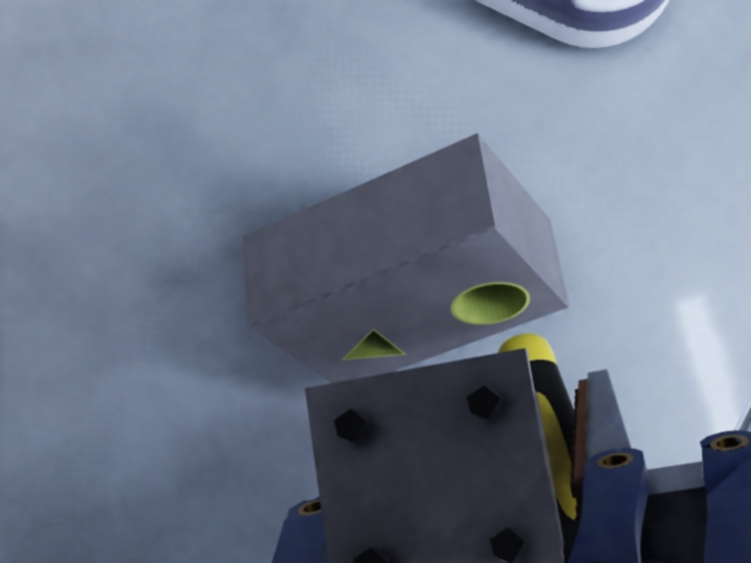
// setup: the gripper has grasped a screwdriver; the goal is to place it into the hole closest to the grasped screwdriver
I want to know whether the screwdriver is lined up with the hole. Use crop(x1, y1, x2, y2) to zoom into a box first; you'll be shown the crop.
crop(361, 173, 751, 563)
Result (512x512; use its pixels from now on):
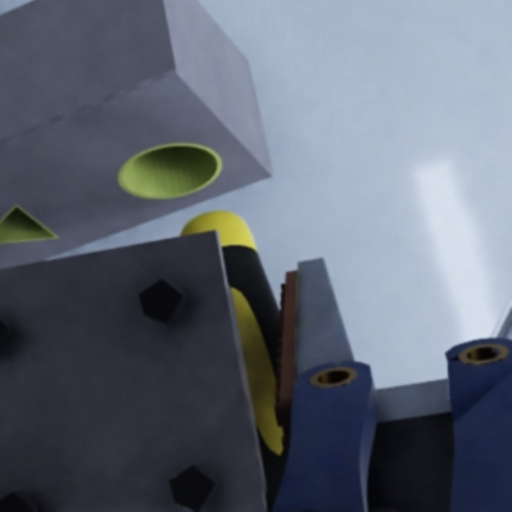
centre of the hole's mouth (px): (169,171)
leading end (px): (209,221)
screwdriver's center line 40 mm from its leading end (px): (265,422)
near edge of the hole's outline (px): (165,147)
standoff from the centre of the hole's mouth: 9 mm
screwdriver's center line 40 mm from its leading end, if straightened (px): (248,427)
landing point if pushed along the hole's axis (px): (201,179)
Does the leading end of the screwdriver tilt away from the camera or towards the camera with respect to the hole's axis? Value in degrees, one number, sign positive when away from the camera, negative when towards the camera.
1
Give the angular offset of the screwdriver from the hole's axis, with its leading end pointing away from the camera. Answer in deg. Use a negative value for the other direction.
1
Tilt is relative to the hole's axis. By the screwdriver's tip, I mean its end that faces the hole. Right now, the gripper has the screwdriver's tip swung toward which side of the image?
Left
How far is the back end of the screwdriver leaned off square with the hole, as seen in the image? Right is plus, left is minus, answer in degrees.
4°
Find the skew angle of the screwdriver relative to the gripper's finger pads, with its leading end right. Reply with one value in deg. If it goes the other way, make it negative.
-7
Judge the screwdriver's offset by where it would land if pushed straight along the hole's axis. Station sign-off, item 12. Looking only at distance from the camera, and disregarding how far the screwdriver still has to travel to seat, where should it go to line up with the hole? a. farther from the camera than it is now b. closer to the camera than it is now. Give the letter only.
b
